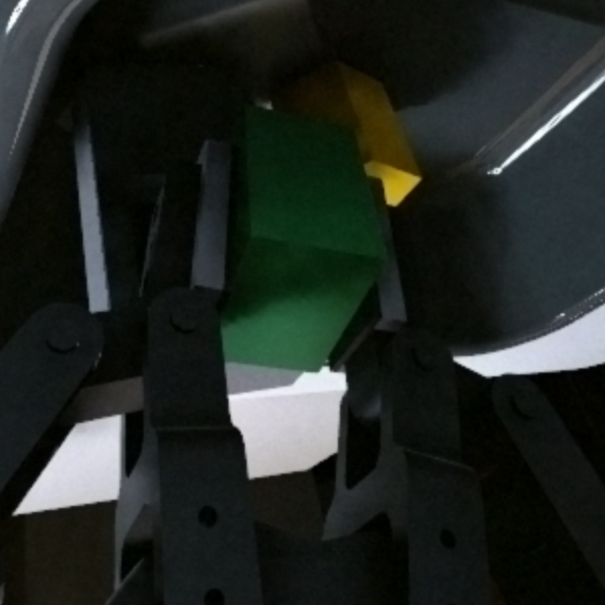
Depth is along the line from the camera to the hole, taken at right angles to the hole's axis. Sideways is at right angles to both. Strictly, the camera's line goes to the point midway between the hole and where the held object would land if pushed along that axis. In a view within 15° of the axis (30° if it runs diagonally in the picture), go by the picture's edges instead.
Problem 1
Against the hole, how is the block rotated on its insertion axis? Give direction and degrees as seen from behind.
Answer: Clockwise 14°

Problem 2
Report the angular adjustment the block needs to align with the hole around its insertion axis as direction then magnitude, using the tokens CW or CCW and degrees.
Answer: CCW 14

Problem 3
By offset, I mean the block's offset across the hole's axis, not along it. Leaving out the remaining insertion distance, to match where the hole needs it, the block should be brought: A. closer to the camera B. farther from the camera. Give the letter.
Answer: B

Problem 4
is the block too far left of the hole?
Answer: no

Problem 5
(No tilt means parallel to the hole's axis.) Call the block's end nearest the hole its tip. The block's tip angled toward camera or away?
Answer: toward
